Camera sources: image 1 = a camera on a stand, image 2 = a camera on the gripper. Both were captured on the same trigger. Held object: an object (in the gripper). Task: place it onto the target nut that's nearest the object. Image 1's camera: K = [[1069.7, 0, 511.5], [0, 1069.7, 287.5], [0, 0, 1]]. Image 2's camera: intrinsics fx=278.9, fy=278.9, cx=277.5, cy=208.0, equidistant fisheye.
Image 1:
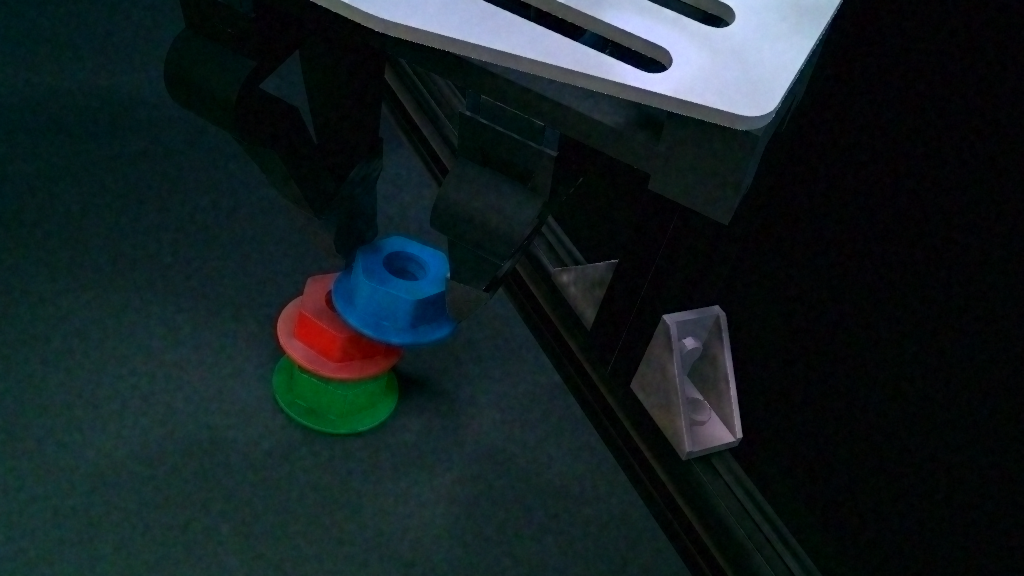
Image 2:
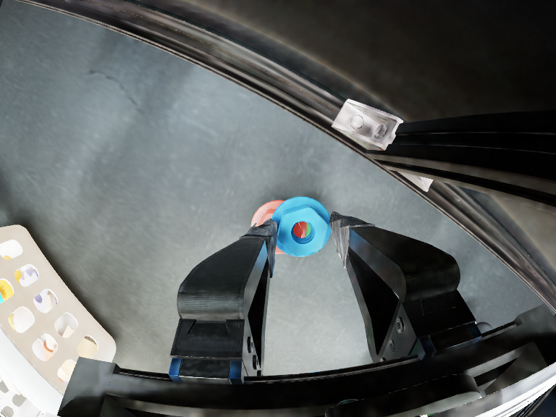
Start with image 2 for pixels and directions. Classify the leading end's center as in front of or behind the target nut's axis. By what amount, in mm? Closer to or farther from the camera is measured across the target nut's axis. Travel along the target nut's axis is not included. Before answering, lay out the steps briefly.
Image 2: leading end at (300, 226), target nut at (279, 233)
Image 1: leading end at (396, 304), target nut at (348, 301)
Let g be the gap along the axis, d the offset away from image 2's camera, and s the offset to the right in image 2
s ≈ 12.4 mm
In image 2 it looks -1.8 mm out along the axis: 0.31 g + 0.94 d - 0.12 s = -1.8
In image 1 it looks 1.8 mm out along the axis: 0.74 g - 0.64 d - 0.19 s = 1.8
Solving: g = 4.1 mm, d = -1.7 mm
Answer: 1.7 mm in front
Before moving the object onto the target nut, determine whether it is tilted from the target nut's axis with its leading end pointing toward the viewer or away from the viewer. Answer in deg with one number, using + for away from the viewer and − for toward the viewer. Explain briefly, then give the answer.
Leading end at (300, 226)
10 mm back along its center line: (302, 231)
If it were straight, that would be at (303, 232)
The difference has a component of 1.2 px toward the viewer
At about 1.81 px/mm, that's 1.2 / 1.81 = 0.7 mm
Its tail end leans asin(0.7 / 10) = 4° that way, so its leading end points away from the viewer
Answer: 4
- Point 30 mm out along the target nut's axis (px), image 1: (366, 212)
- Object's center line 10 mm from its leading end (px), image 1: (404, 274)
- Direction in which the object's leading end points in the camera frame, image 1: [-0.26, 0.78, 0.58]
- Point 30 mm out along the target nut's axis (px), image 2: (282, 252)
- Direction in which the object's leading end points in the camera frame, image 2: [-0.01, -0.16, 0.99]
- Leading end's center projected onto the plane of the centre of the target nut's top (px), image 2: (300, 224)
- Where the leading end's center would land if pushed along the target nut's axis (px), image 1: (393, 315)
